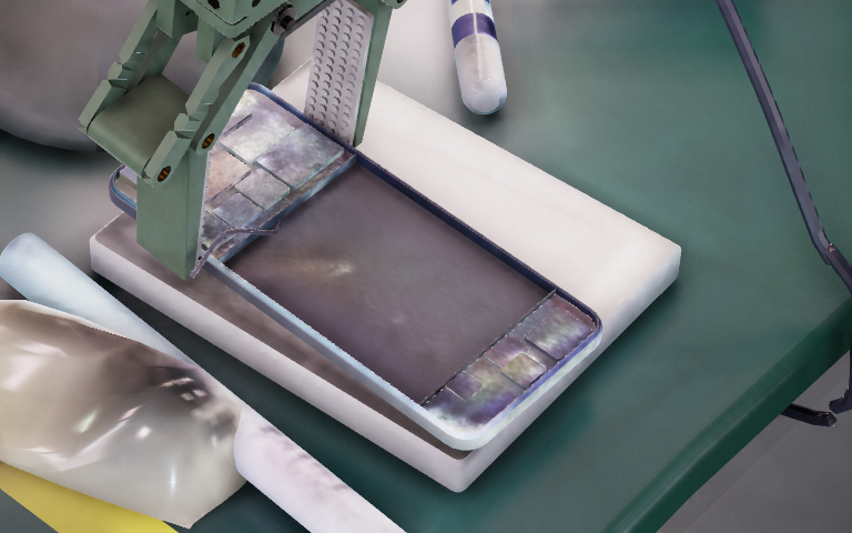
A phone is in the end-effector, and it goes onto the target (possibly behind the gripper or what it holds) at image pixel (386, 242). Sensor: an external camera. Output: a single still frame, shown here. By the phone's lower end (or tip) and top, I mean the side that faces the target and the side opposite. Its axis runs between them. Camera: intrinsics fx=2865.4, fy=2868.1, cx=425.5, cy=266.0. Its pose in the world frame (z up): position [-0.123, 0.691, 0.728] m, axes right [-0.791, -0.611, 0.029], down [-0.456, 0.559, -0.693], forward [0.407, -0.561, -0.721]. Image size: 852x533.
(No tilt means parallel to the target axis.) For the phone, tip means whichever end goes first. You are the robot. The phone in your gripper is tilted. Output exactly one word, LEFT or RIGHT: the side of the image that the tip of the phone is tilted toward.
LEFT

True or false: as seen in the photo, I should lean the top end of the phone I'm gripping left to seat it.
True

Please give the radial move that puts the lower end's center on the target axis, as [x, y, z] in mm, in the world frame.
[0.5, -20.2, 0.0]

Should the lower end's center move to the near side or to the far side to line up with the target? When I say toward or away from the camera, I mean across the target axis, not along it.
Far side

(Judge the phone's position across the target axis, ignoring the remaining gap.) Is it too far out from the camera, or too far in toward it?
Too far in toward the camera, 16.3 mm.

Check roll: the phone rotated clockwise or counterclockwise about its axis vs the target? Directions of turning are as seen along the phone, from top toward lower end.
Clockwise

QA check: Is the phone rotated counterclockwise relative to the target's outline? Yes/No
No

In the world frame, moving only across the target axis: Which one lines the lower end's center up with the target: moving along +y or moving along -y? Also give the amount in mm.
-y, 20.2 mm

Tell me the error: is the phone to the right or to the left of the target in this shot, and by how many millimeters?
To the left, 11.9 millimeters

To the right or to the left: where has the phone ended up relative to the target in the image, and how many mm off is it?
To the left, 11.9 mm

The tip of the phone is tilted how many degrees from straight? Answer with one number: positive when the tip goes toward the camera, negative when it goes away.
-2°

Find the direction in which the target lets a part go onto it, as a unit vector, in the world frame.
[0.00, 0.00, -1.00]

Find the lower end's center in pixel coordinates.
(351, 264)

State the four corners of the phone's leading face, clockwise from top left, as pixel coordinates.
(97, 194), (247, 86), (612, 335), (467, 462)

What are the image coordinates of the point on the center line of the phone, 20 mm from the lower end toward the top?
(353, 224)

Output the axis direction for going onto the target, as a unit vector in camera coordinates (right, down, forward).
[-0.03, 0.69, 0.72]

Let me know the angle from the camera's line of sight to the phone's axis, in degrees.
42°

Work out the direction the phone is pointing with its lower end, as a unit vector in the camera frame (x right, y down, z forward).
[-0.06, 0.67, 0.74]

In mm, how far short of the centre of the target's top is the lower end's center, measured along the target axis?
5.7 mm

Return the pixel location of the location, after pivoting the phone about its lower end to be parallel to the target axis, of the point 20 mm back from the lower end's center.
(351, 222)

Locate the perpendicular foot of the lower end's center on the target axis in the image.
(386, 230)

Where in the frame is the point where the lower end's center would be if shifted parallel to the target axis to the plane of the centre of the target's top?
(350, 275)

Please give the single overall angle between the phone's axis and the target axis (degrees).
3°
